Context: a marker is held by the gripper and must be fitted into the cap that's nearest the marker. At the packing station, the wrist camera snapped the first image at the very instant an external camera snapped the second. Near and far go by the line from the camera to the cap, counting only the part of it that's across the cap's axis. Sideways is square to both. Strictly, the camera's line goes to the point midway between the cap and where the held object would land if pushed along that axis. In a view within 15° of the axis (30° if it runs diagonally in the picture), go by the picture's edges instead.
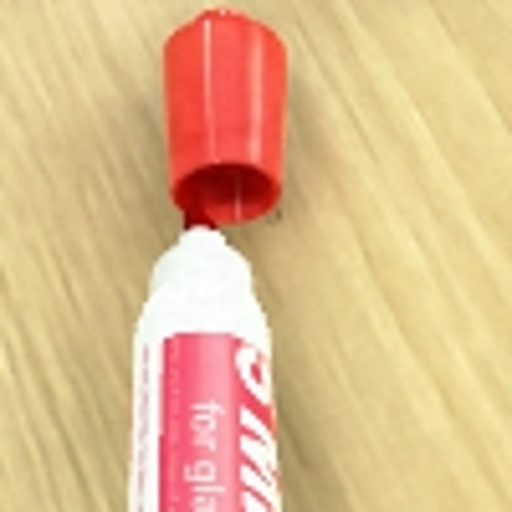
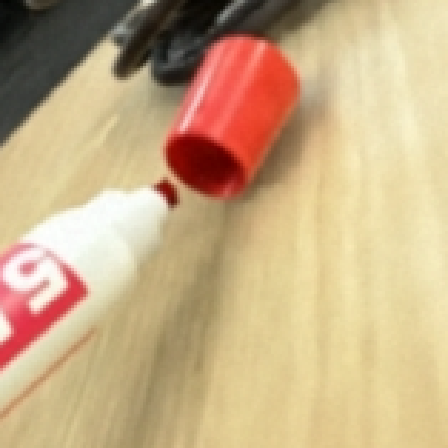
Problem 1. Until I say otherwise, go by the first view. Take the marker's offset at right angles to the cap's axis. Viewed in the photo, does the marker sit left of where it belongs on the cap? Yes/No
Yes
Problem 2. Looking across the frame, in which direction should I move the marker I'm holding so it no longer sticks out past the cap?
To the right.
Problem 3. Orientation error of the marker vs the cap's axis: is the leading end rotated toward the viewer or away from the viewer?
Away
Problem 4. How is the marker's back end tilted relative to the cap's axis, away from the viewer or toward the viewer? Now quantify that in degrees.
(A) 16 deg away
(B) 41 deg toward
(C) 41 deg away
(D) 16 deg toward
D
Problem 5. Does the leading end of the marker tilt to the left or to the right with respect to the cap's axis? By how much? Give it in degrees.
0 deg
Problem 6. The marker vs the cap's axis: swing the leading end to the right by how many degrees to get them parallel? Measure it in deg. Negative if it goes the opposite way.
0
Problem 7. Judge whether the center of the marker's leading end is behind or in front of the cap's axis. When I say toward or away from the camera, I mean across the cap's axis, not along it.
In front
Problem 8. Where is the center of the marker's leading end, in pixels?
(195, 211)
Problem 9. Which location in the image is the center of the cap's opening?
(225, 194)
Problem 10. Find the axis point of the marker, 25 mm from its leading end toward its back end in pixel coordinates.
(196, 343)
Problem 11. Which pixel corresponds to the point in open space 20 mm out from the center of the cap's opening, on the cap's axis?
(227, 321)
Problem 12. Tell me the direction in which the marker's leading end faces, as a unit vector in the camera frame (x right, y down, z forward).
[-0.04, -0.71, 0.70]
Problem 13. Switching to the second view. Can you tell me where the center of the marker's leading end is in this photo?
(173, 184)
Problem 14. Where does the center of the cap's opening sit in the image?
(204, 166)
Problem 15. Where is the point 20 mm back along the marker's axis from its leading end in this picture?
(95, 250)
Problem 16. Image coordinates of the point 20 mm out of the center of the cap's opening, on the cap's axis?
(153, 257)
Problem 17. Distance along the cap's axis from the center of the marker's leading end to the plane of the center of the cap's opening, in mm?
4 mm
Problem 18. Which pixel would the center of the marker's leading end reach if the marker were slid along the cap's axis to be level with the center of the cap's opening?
(182, 167)
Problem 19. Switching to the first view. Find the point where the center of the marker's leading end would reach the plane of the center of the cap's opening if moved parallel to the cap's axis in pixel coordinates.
(195, 187)
